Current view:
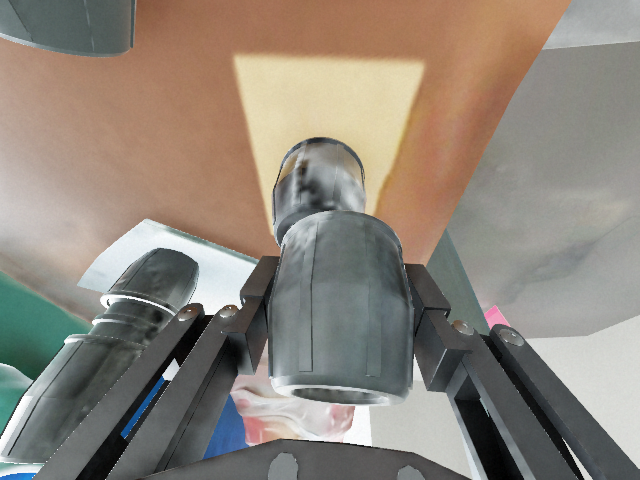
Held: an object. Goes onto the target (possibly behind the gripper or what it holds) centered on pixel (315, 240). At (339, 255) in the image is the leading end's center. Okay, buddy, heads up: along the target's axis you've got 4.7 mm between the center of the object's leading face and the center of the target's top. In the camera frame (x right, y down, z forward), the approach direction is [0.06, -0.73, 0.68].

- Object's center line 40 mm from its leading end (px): (338, 370)
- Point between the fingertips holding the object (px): (339, 284)
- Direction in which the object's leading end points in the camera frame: [0.07, -0.73, 0.68]
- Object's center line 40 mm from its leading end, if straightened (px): (340, 370)
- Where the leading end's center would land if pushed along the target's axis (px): (339, 246)

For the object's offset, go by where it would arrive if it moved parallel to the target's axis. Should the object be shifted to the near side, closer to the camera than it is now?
Yes

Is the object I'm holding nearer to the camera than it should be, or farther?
It's farther than it should be.

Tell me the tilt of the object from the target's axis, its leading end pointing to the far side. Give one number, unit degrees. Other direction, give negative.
0

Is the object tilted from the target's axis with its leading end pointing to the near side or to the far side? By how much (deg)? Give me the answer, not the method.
0°
